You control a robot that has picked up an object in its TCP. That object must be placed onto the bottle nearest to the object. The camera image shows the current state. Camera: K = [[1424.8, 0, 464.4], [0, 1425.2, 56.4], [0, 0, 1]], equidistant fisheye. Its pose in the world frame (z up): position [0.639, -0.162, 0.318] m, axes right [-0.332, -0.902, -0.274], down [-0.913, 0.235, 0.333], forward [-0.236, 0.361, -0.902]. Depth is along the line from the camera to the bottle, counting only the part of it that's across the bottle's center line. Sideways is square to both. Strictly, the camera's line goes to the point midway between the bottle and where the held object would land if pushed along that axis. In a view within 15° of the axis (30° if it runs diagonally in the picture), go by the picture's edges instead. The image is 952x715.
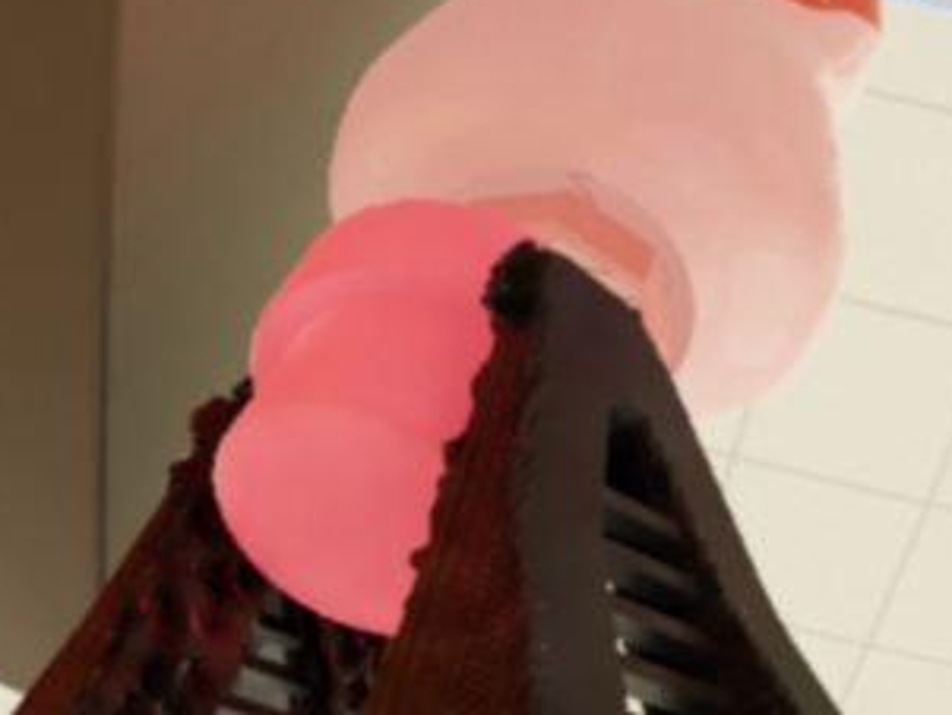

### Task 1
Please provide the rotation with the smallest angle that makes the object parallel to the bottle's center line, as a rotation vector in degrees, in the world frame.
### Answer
[4, 3, 0]

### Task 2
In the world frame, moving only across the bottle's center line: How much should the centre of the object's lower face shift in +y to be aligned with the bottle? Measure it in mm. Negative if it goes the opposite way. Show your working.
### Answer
Move right ≈ 6.2 mm, along [-0.67, -0.74, 0.00]
Move away from the camera ≈ 3.7 mm, along [-0.74, 0.67, 0.00]
y: 6.2 × -0.74 + 3.7 × 0.67 = -2.1 mm
=> -2.1

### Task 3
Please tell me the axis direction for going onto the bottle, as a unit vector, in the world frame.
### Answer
[0.00, 0.00, -1.00]

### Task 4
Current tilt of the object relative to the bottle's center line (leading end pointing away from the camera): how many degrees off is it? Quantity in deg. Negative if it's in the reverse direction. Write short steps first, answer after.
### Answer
If it were straight, the object would be seen about 36° from end-on
It's seen about 41° from end-on
Its back end leans 41 - 36 = 5° away from the camera, so its leading end points toward the camera
=> -5

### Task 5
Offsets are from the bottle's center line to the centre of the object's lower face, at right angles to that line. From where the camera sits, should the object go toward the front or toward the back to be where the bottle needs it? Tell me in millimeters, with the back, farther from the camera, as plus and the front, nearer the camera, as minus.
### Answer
+3.7 mm

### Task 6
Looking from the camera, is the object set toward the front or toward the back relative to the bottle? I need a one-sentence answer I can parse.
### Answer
It is set toward the front.
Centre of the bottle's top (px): (528, 338)
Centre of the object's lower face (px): (453, 356)
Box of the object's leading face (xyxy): [289, 200, 629, 492]
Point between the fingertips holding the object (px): (428, 340)
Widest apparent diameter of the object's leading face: 357 px
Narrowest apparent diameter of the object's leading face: 269 px
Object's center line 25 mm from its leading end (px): (361, 517)
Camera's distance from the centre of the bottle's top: 15.9 cm
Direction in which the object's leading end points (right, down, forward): [0.32, -0.40, 0.86]
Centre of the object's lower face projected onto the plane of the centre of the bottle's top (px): (490, 288)
